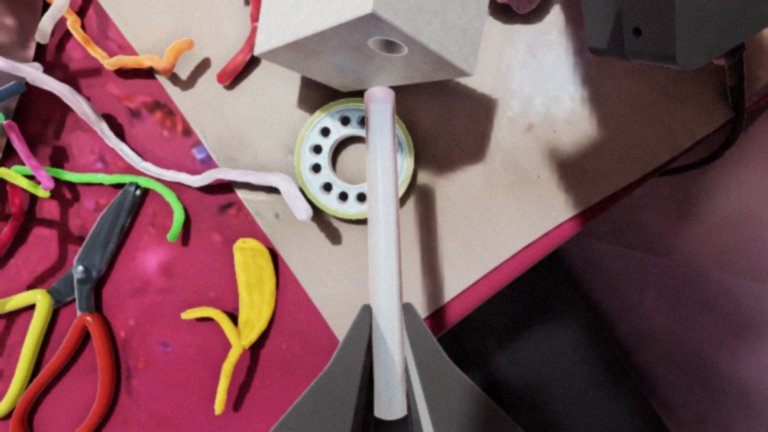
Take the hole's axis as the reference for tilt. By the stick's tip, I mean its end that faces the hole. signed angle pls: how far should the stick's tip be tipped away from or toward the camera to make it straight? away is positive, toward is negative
-15°
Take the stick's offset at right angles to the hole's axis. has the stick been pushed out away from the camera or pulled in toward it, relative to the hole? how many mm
pushed out away from the camera, 4.3 mm
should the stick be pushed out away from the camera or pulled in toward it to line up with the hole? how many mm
pulled in toward the camera, 4.3 mm
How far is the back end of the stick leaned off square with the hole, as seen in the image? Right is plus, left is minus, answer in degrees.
12°
